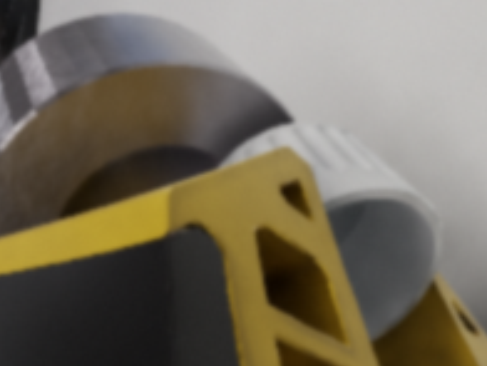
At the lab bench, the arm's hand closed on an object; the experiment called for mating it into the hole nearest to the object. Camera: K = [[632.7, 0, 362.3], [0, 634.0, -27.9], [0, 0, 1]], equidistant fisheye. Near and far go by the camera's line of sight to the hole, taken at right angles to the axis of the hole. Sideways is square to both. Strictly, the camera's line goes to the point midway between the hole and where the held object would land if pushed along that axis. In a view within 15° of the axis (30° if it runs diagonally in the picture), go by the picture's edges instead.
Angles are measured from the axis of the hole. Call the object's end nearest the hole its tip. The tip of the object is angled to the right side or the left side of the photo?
It is angled to the right side.

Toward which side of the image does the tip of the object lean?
Right

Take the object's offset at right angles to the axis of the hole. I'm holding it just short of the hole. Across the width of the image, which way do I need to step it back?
To the left.

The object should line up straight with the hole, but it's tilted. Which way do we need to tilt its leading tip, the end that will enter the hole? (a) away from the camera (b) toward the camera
b

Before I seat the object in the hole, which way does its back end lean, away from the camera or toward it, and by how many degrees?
Toward the camera, by 5 degrees.
